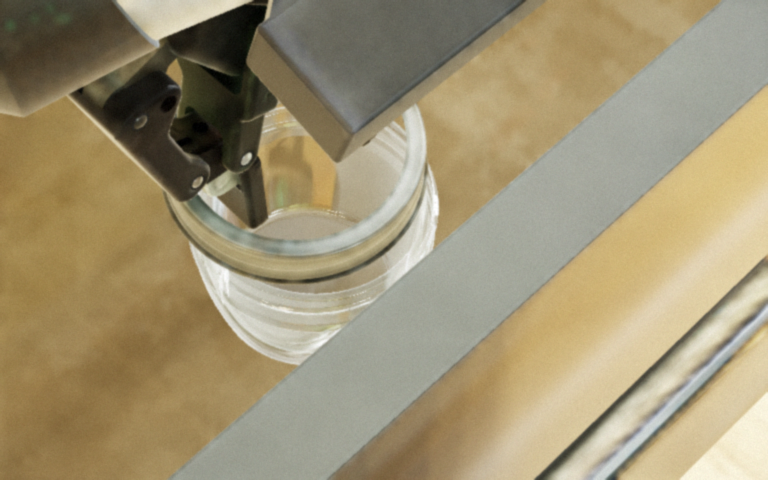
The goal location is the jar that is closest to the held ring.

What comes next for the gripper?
Swing the held ring's top 3 deg away from the camera, pivoting on its leading end. Move the held ring 7 mm right and 2 mm away from the camera. Then push it straight on.
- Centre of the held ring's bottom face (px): (293, 166)
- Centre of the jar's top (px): (313, 193)
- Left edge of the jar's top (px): (190, 187)
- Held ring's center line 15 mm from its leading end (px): (293, 143)
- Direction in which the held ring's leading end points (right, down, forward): [-0.04, 0.47, 0.88]
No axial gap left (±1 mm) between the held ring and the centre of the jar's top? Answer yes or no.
No
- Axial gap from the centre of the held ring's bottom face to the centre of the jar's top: 20 mm
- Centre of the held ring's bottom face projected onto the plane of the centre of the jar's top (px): (292, 198)
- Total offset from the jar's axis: 7 mm
